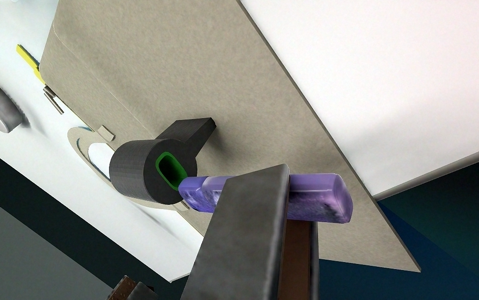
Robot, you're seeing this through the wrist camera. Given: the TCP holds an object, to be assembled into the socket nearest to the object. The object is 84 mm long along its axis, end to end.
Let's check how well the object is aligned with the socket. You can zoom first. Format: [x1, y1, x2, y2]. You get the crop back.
[100, 20, 380, 300]
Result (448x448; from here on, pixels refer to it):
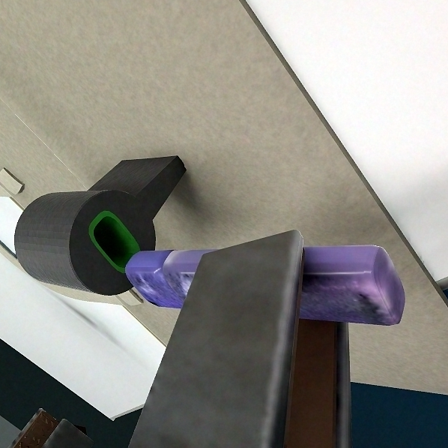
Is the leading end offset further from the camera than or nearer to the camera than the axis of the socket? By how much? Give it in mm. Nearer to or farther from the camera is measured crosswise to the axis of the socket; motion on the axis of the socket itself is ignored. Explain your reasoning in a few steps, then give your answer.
Leading end at (144, 279), socket at (115, 242)
Gap along the axis ≈ 26.1 mm
Pushed straight in, it lands at (99, 272)
Its miss has a component of 12.0 px nearer to the camera
Scale that way ≈ 2.23 px/mm
Offset = 12.0 / 2.23 = 5.4 mm
=> nearer, 5.4 mm
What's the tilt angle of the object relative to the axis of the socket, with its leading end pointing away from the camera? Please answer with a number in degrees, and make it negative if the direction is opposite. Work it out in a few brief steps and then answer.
If it were straight, the object would be seen about 40° from end-on
It's seen about 41° from end-on
Its tail end leans 41 - 40 = 1° further from the camera, so its leading end points nearer to the camera
=> -1
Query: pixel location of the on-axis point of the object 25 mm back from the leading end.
(198, 280)
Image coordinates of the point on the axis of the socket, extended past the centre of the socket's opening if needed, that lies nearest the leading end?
(160, 246)
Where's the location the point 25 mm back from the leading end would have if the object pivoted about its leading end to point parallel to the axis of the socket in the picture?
(197, 287)
